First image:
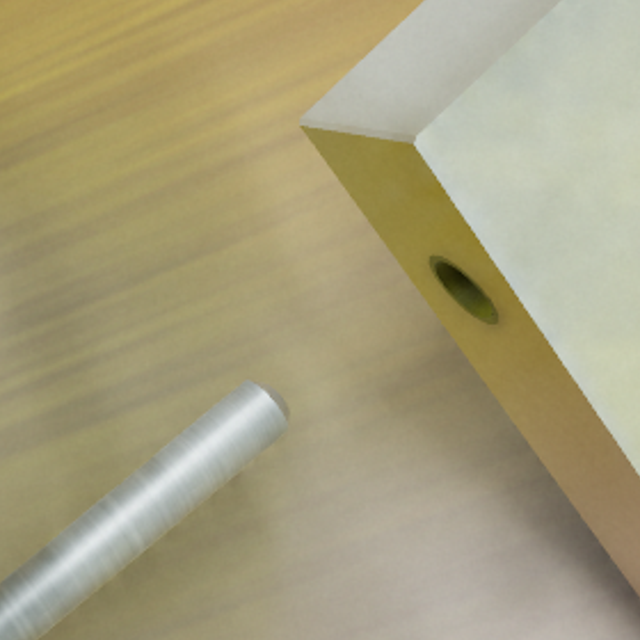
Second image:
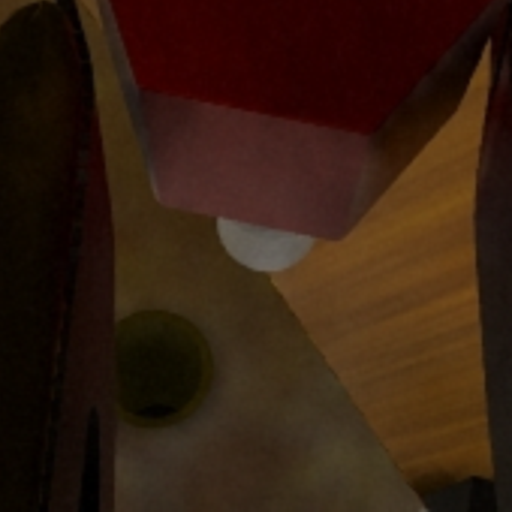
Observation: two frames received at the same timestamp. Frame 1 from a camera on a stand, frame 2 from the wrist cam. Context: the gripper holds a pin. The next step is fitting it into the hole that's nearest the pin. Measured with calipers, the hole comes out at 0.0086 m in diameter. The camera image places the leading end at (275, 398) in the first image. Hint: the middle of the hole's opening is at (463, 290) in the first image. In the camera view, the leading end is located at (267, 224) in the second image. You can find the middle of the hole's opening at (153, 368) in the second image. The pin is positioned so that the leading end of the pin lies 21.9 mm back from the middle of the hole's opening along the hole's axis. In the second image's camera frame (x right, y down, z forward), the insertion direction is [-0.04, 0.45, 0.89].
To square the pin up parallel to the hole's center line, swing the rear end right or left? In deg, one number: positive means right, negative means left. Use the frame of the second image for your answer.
0.8
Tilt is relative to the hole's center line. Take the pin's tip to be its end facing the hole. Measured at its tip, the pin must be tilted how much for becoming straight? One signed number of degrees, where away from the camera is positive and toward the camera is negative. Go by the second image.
-8.5°
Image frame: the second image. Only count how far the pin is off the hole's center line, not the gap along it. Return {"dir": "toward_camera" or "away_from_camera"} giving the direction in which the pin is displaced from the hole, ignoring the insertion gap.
{"dir": "away_from_camera"}
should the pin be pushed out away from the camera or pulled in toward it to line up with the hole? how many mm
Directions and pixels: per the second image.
pulled in toward the camera, 6 mm
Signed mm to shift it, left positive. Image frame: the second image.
9 mm
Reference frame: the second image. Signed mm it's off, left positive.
-9 mm
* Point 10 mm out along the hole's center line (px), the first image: (396, 351)
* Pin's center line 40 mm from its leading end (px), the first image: (18, 611)
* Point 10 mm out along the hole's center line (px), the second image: (151, 337)
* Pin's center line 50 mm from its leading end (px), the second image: (281, 71)
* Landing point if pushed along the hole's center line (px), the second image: (260, 302)
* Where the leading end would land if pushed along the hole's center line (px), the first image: (411, 272)
